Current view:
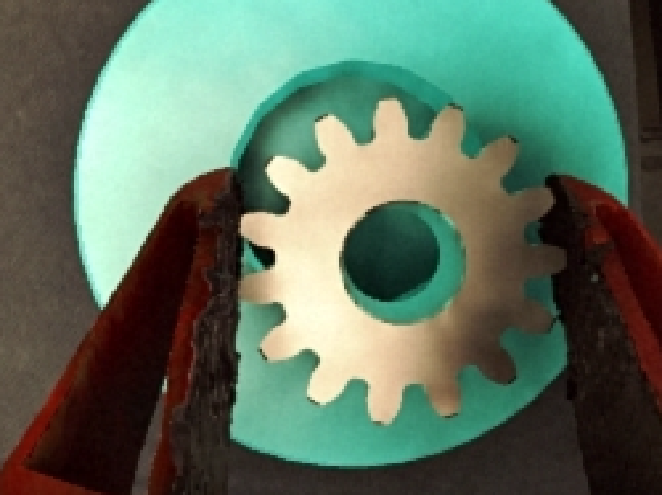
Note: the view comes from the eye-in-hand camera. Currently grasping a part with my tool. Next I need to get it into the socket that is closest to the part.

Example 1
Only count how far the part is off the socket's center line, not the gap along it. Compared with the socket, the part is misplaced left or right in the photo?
Right

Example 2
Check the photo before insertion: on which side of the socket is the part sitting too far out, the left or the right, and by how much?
The right, 4.3 mm

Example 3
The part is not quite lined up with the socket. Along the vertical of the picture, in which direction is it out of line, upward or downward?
Downward

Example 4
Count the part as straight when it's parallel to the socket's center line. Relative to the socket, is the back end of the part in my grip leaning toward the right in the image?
No
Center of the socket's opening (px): [361, 188]
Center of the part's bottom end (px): [391, 255]
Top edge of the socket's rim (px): [360, 59]
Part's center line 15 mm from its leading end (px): [397, 259]
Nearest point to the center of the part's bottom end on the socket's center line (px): [364, 187]
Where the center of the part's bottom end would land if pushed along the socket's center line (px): [387, 253]
